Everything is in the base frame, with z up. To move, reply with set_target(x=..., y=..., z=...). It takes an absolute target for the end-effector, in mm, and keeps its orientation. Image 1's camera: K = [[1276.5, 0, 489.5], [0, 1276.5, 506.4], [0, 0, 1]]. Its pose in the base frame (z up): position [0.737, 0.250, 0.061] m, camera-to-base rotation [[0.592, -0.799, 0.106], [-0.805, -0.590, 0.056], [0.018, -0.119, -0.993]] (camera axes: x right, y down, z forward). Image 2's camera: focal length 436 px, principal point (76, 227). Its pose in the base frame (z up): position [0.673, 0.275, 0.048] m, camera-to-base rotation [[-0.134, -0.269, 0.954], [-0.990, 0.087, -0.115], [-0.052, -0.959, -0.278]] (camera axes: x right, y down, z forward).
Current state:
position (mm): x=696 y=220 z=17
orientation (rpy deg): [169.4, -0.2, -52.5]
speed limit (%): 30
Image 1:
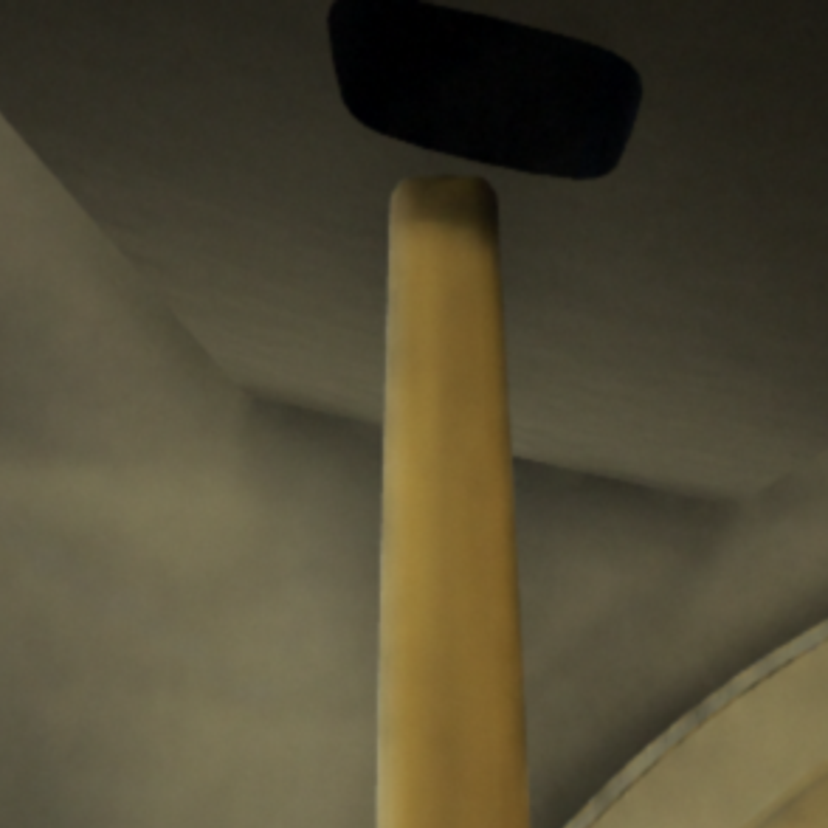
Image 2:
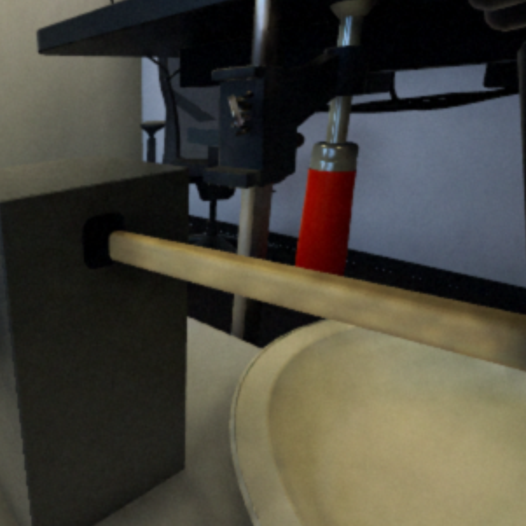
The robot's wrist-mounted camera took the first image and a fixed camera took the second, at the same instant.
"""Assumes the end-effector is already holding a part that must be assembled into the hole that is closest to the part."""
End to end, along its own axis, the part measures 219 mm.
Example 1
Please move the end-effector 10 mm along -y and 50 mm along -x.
set_target(x=646, y=210, z=17)

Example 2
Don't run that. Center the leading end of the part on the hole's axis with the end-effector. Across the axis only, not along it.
set_target(x=696, y=220, z=17)
